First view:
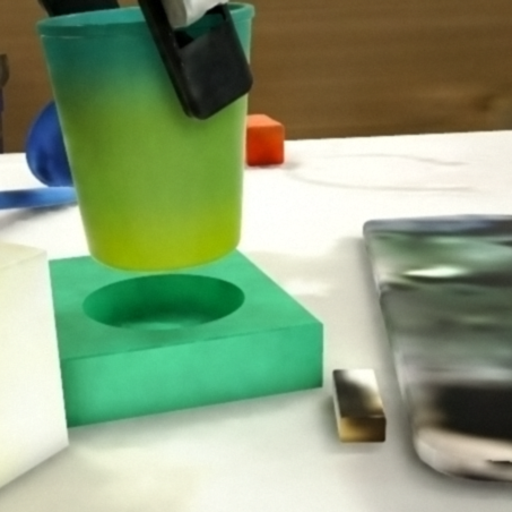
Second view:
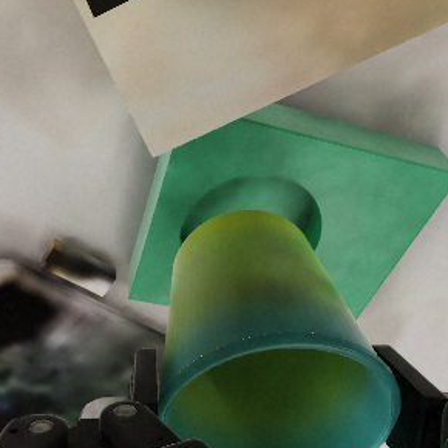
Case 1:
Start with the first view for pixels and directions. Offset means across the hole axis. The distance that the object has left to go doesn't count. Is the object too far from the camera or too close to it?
Too close to the camera, by 7.0 mm.
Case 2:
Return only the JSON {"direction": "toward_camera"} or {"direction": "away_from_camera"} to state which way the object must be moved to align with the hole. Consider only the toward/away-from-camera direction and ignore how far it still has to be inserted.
{"direction": "away_from_camera"}
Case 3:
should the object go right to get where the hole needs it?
no
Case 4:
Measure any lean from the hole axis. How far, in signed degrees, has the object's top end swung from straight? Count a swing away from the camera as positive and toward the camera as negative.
-2.3°
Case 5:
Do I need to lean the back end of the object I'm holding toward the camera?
No.
